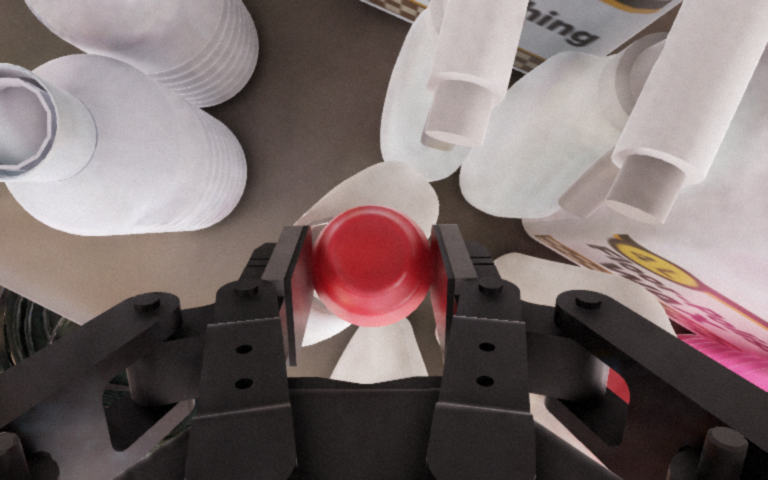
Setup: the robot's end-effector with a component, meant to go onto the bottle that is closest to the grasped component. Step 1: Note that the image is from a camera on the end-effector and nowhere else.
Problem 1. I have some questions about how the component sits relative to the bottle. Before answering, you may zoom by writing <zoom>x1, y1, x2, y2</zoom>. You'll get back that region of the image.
<zoom>240, 140, 530, 430</zoom>
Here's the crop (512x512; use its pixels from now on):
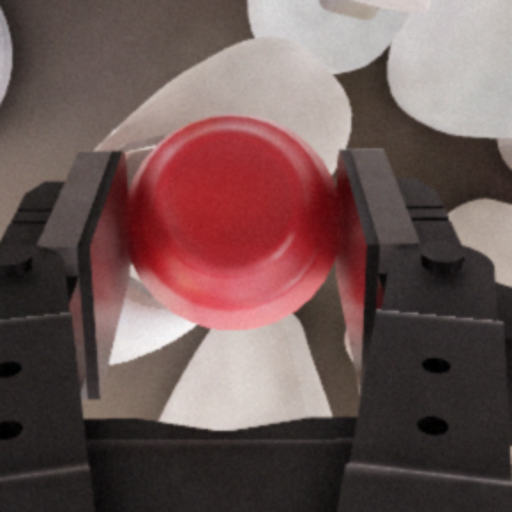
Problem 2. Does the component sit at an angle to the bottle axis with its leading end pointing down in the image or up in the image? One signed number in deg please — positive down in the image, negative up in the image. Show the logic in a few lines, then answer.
Leading end at [233, 221]
20 mm back along its center line: [230, 207]
If it were straight, that would be at [232, 231]
The difference has a component of 23.8 px up in the image
At about 7.01 px/mm, that's 23.8 / 7.01 = 3.4 mm
Its tail end leans asin(3.4 / 20) = 10° that way, so its leading end points down in the image
Answer: 10
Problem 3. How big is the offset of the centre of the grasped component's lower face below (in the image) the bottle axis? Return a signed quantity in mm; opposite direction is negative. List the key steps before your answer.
Leading end at [233, 221], bottle at [167, 214]
Gap along the axis ≈ 6.4 mm
Pushed straight on, it lands at [233, 218]
Its miss has a component of 3.5 px down in the image
Scale that way ≈ 5.95 px/mm
Offset = 3.5 / 5.95 = 0.6 mm
Answer: 0.6
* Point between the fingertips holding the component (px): [231, 222]
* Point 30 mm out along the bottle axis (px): [152, 230]
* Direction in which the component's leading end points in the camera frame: [0.00, 0.14, 0.99]
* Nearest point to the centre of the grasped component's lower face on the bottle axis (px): [165, 217]
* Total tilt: 10 degrees
